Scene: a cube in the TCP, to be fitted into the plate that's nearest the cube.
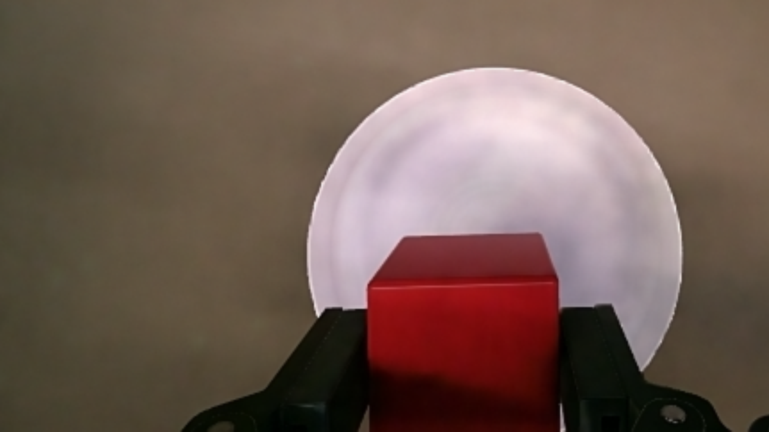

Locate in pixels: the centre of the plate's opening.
(493, 253)
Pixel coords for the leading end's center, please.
(473, 305)
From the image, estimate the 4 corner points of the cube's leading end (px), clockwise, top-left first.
(401, 235), (541, 231), (544, 373), (403, 379)
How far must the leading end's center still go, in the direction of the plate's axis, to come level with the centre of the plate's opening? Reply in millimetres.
Unclear from nearly end-on: probably 75 to 104 mm. A side view would settle it.
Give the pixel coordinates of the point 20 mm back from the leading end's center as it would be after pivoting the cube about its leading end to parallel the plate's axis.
(467, 328)
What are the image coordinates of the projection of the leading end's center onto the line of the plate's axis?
(480, 312)
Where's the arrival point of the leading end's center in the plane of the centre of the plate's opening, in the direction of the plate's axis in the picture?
(488, 247)
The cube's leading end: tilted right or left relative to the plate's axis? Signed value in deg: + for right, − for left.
-3
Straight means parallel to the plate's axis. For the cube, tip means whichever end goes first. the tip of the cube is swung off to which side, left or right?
left
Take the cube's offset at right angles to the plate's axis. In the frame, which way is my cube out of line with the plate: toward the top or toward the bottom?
top
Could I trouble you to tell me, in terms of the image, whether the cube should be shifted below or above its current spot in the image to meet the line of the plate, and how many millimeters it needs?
Below, 3 mm
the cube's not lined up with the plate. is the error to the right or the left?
to the left
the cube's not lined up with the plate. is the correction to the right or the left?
to the right
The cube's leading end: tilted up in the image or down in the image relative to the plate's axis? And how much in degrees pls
0°
